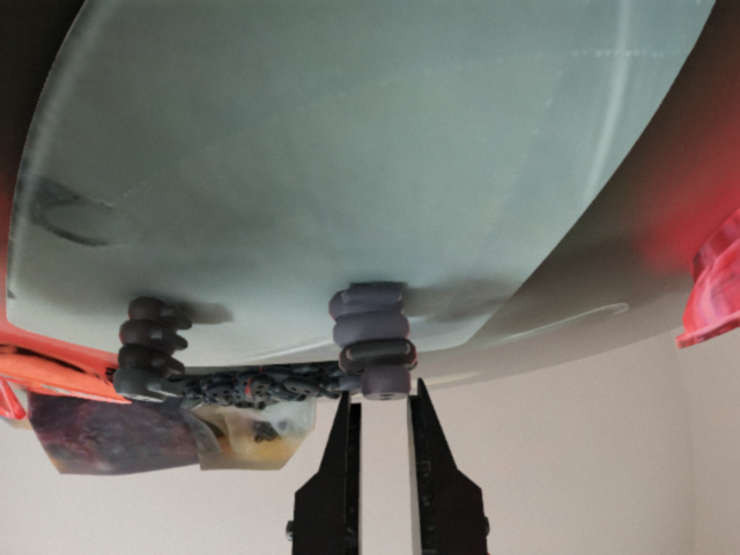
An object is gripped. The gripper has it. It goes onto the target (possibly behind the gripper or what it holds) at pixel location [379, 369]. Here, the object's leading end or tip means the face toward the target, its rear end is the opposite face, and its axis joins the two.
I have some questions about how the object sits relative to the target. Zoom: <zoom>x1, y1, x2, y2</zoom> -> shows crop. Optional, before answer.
<zoom>310, 270, 470, 430</zoom>
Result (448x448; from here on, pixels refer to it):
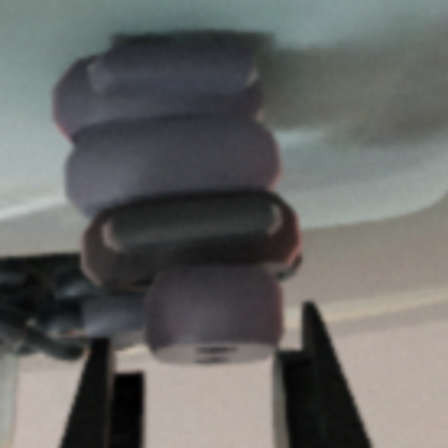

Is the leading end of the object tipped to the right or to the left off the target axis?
right

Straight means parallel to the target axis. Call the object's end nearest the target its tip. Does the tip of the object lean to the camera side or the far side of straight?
It leans to the far side, by 2°.
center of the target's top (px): [195, 278]
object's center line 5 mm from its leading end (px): [213, 333]
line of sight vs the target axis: 81°
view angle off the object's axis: 79°

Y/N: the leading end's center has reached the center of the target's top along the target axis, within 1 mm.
yes
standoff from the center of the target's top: 0.1 cm
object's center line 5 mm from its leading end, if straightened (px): [218, 333]
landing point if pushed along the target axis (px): [211, 276]
